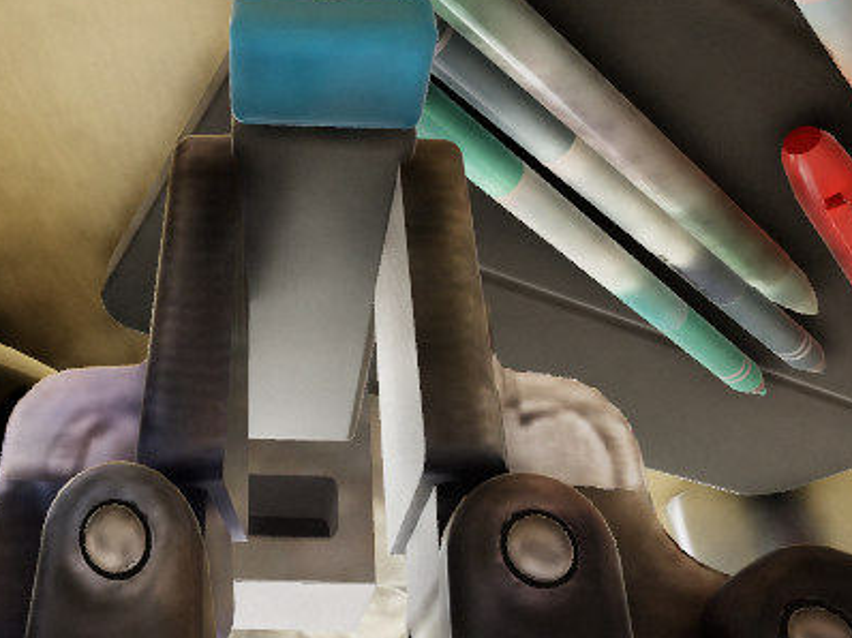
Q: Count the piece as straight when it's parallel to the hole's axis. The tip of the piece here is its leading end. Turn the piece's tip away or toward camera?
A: away
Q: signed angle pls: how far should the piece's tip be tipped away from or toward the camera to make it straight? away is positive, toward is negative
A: +5°
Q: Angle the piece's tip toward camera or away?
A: away
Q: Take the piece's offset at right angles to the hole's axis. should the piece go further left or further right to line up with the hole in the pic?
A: further left
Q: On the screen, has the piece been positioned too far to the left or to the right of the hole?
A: It has been positioned too far to the right.
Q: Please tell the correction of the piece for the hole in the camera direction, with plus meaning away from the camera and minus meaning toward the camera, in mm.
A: -1.1 mm
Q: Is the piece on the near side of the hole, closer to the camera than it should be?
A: No
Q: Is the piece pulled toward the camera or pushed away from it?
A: pushed
